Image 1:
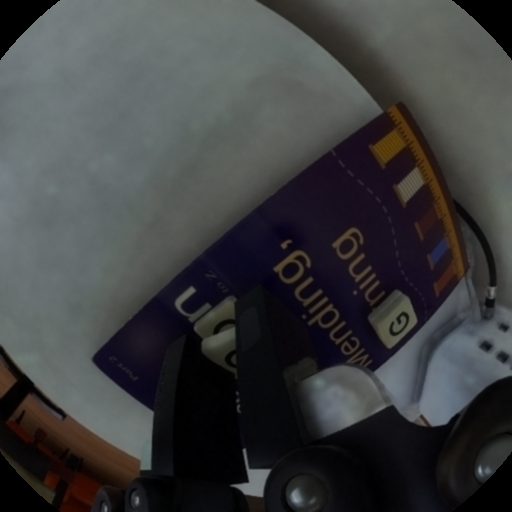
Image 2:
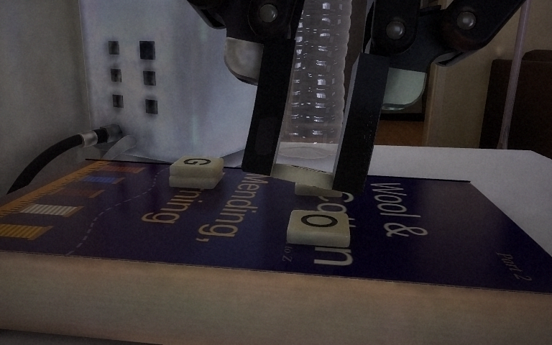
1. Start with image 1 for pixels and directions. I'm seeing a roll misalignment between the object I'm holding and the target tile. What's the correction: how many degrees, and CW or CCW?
12.4° CCW

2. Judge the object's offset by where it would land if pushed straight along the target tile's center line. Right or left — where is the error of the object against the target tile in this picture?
Right

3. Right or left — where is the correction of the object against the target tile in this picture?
Left

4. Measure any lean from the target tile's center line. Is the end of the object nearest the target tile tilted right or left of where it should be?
left

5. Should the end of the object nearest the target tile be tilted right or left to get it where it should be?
right

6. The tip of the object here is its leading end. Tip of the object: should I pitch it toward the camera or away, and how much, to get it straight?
Away, 14.9°

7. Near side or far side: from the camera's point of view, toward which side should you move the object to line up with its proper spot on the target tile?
Far side

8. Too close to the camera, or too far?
Too close.

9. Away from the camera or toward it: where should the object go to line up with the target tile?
Away from it
